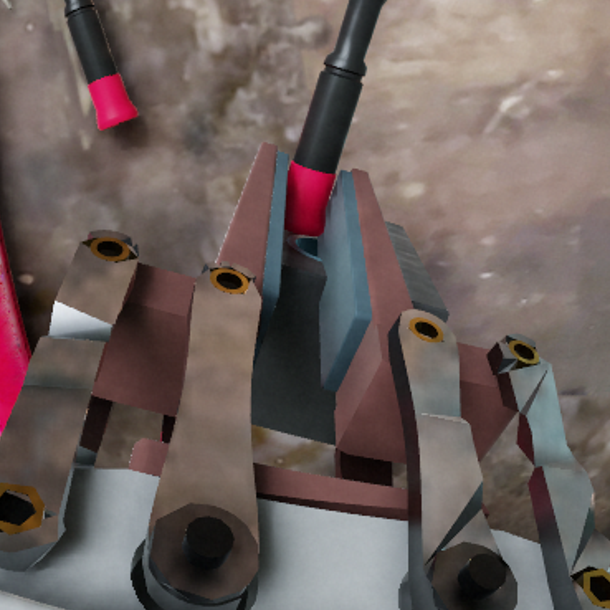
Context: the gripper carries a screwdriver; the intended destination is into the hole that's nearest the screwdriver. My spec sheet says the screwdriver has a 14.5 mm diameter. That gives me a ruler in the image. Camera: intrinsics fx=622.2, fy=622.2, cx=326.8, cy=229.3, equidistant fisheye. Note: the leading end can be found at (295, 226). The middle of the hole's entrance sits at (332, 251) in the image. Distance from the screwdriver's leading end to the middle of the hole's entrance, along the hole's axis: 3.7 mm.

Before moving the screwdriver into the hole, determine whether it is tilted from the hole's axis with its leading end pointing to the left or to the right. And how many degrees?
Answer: 1° left
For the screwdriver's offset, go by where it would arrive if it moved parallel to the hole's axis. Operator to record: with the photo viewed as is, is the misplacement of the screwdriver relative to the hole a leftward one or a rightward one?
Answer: Leftward
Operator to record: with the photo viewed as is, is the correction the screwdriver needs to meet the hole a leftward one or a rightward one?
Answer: Rightward
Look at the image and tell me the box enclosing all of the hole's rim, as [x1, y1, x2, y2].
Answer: [295, 237, 369, 267]
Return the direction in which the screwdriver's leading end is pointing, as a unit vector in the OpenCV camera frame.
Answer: [-0.29, 0.93, 0.23]
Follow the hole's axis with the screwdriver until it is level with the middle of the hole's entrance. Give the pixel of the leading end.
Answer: (291, 240)
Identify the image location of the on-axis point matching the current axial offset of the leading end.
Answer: (336, 238)
